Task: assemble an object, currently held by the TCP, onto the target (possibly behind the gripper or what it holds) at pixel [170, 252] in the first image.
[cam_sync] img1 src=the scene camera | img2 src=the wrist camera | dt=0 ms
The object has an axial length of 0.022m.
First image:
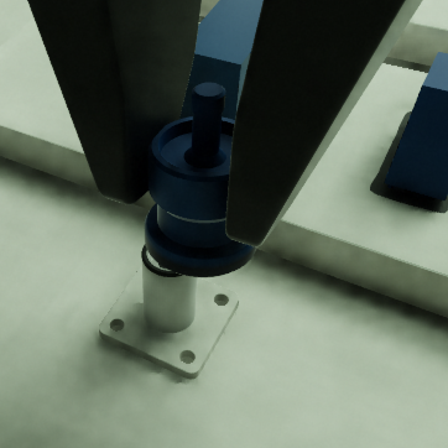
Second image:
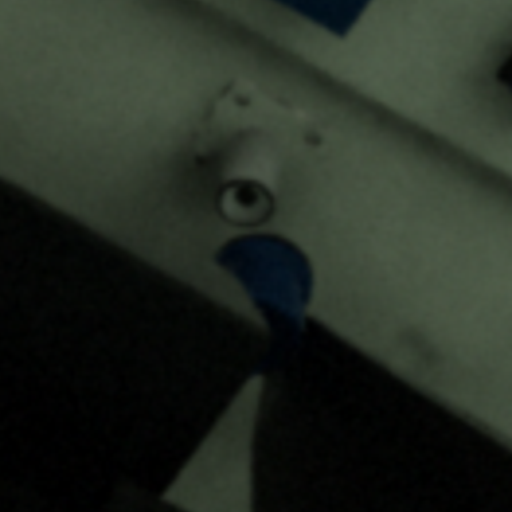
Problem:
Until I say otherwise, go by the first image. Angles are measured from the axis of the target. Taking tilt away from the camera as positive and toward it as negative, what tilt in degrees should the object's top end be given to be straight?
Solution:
-6°
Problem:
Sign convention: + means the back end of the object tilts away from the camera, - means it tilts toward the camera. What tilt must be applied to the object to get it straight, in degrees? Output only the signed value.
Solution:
-6
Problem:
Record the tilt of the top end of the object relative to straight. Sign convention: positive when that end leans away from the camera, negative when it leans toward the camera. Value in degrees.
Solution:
6°
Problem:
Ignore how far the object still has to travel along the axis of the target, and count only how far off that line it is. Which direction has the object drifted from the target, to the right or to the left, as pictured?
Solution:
It has drifted to the right.
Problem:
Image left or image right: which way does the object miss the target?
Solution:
Image right
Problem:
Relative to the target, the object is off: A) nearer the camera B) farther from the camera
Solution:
A
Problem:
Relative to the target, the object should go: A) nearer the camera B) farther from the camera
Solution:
B
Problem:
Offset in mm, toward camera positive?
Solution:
5.2 mm
